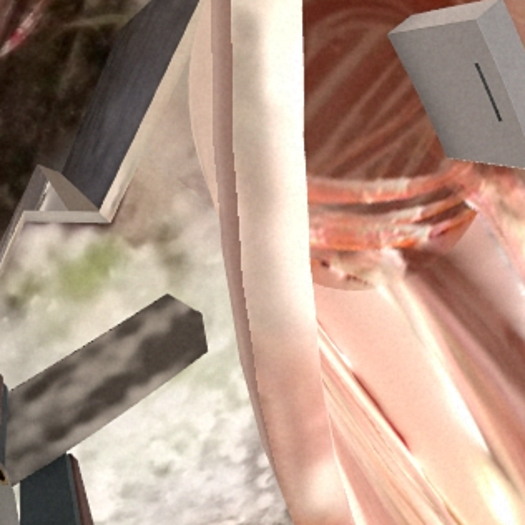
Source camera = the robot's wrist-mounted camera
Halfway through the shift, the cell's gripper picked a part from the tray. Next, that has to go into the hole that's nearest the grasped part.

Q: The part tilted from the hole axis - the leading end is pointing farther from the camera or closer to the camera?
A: closer
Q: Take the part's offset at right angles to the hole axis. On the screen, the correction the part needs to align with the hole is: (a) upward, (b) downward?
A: (b) downward
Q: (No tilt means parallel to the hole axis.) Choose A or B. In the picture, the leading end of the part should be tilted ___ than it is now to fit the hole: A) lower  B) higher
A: B
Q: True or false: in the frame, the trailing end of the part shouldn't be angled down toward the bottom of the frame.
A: False
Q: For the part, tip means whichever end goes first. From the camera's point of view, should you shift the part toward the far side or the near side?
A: The far side
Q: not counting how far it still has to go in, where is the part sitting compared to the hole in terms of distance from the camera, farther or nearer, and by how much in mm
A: nearer, 2.0 mm
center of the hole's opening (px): (489, 92)
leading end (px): (201, 313)
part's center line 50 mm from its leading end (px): (70, 402)
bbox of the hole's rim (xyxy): [474, 62, 502, 122]
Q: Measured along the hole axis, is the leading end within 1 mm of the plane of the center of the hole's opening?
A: no
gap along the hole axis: 137.0 mm
